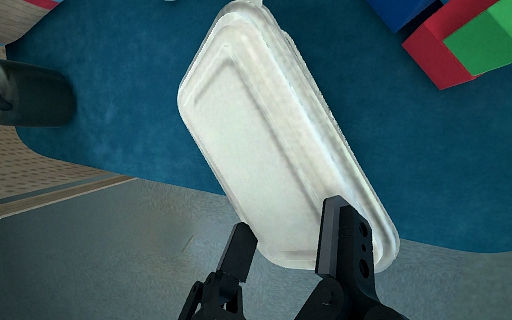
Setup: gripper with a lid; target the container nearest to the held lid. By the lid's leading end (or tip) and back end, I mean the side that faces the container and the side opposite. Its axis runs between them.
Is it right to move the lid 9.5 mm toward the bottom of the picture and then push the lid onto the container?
No. That move goes the wrong way. Swing the lid's back end 22 degrees right and 14 degrees toward the top of the picture, pivoting on its leading end. Shift the lid 9.5 mm toward the top of the picture. Then push it straight on.
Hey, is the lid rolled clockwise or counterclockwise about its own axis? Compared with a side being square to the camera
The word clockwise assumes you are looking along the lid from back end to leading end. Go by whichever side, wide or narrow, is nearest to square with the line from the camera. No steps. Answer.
Clockwise
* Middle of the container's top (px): (273, 144)
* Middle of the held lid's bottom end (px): (265, 159)
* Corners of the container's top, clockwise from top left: (182, 90), (280, 15), (383, 210), (267, 251)
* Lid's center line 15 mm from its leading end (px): (253, 166)
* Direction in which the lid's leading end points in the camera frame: [0.62, -0.36, 0.70]
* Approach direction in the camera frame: [0.29, -0.14, 0.95]
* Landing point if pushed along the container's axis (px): (272, 154)
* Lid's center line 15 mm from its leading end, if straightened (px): (259, 162)
